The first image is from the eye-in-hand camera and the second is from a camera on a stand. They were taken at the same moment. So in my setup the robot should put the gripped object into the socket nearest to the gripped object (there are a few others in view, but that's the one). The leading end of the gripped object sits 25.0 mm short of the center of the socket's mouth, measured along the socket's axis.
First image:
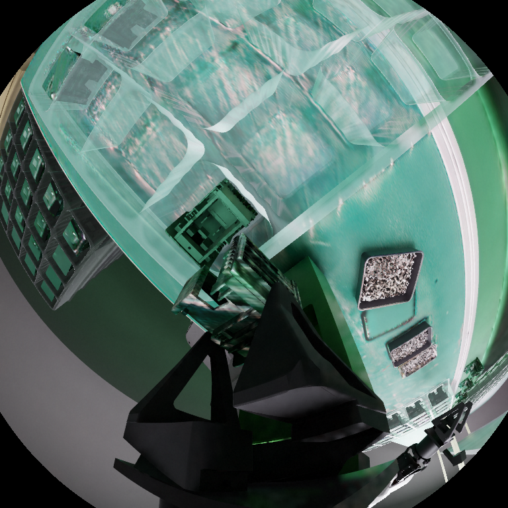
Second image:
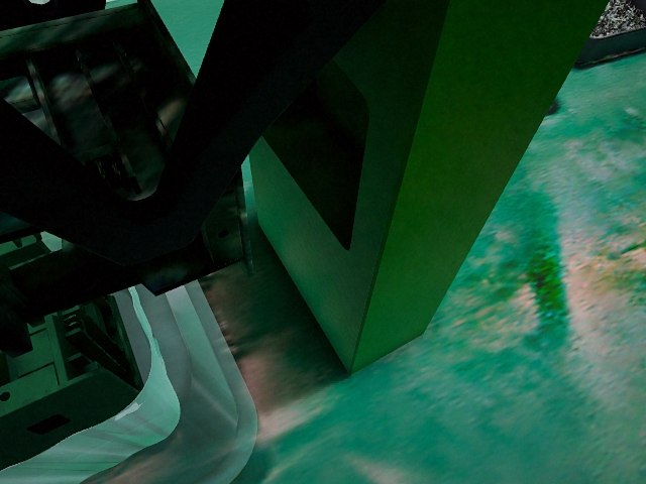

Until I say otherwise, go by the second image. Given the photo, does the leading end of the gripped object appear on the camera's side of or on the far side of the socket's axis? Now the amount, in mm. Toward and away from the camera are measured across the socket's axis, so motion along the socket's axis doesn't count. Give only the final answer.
Far side, 5 mm
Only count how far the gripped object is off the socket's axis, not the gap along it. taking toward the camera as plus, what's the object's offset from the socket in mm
-5 mm
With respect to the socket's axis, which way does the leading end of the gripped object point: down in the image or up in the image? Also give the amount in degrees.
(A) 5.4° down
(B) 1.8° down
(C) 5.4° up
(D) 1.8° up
B
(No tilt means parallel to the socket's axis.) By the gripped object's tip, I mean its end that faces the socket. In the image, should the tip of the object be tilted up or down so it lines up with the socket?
up
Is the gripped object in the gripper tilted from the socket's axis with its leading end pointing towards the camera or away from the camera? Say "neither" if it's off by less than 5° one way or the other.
neither
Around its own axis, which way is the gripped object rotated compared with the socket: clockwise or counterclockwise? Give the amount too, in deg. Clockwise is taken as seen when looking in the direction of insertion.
Clockwise, 1.0°
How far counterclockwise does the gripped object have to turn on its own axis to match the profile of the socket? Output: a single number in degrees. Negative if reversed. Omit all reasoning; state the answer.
1.0
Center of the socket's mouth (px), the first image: [284, 347]
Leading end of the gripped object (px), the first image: [266, 325]
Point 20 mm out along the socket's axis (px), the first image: [267, 334]
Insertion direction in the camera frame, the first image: [0.68, 0.68, 0.27]
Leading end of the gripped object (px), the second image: [202, 145]
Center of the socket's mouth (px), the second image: [294, 113]
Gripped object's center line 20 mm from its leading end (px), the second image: [123, 170]
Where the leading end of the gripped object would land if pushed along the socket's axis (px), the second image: [288, 114]
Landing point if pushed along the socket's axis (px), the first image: [288, 342]
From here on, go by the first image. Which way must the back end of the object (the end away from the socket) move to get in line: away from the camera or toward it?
Away from the camera
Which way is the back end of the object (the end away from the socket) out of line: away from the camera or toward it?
Toward it
